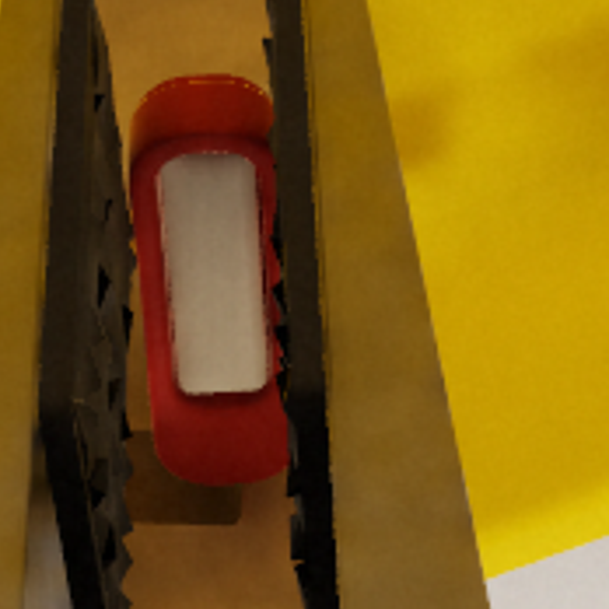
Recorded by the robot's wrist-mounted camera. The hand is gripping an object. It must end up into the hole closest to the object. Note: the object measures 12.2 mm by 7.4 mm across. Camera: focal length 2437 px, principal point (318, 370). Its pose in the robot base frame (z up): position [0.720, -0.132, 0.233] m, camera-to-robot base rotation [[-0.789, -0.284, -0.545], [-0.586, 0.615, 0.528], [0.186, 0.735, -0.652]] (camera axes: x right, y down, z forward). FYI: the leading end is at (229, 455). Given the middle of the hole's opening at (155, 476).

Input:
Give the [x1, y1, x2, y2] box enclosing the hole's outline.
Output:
[61, 428, 247, 525]

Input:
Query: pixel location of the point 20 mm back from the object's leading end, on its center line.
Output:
(217, 284)

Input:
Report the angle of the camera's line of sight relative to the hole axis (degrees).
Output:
39.1

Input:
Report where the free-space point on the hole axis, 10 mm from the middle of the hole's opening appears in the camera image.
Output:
(147, 400)

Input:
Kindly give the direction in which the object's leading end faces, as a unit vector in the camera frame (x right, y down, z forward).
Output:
[0.03, 0.70, 0.71]

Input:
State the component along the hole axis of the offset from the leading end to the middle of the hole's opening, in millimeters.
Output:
2.4

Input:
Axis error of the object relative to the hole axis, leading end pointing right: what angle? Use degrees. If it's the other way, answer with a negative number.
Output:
0.0

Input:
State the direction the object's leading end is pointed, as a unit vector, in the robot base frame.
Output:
[-0.61, 0.79, 0.06]

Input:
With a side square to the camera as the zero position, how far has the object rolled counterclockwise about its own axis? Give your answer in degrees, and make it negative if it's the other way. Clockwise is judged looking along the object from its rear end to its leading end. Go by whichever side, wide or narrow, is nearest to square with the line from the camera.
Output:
-0.9

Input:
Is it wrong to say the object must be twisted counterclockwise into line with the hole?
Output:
Yes

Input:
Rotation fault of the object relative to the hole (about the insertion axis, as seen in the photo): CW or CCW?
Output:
CCW

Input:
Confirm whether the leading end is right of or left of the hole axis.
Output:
Right

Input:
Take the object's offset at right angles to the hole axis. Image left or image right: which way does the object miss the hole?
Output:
Image right

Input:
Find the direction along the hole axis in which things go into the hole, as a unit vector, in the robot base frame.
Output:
[-0.61, 0.79, 0.00]

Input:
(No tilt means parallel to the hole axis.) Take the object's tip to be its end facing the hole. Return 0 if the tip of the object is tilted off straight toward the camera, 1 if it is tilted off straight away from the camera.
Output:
0

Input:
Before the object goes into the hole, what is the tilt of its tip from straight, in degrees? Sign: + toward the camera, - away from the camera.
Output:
+3.3°

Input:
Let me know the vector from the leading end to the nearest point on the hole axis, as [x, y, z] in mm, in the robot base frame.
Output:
[5.0, 3.9, -1.0]
